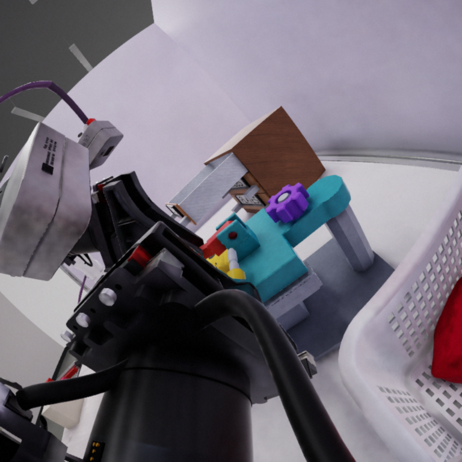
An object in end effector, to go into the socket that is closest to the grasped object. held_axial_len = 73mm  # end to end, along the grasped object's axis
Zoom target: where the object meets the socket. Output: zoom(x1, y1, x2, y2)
zoom(180, 190, 280, 290)
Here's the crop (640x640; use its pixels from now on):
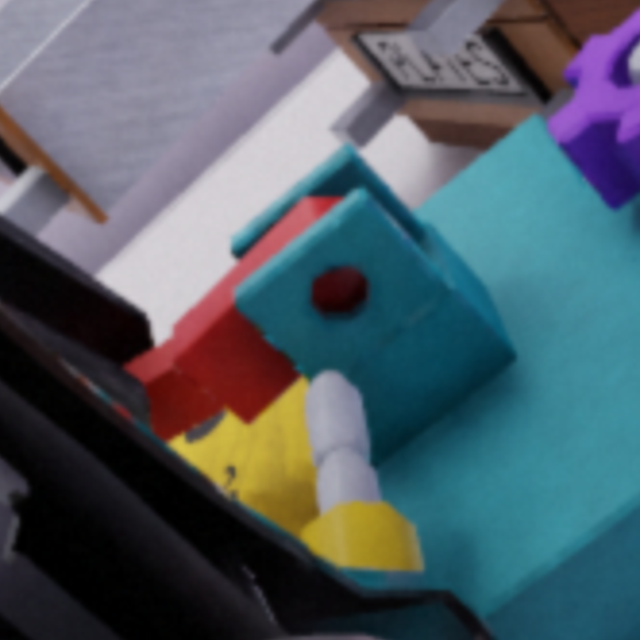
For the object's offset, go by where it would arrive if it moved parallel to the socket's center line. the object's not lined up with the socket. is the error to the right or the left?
to the left
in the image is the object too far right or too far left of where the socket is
too far left
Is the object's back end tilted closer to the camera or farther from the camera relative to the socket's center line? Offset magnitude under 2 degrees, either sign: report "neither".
farther
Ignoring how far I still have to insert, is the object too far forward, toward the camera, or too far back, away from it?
It's too far back.
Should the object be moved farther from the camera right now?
No
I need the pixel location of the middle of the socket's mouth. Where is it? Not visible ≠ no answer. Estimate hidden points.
[341, 297]
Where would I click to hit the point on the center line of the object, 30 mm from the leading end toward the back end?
[352, 520]
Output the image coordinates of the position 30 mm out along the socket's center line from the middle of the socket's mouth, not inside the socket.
[360, 387]
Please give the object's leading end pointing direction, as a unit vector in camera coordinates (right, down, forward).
[-0.11, -0.55, 0.83]
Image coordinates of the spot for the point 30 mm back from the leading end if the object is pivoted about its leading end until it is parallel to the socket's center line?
[347, 491]
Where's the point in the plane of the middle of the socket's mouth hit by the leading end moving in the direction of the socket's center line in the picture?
[319, 328]
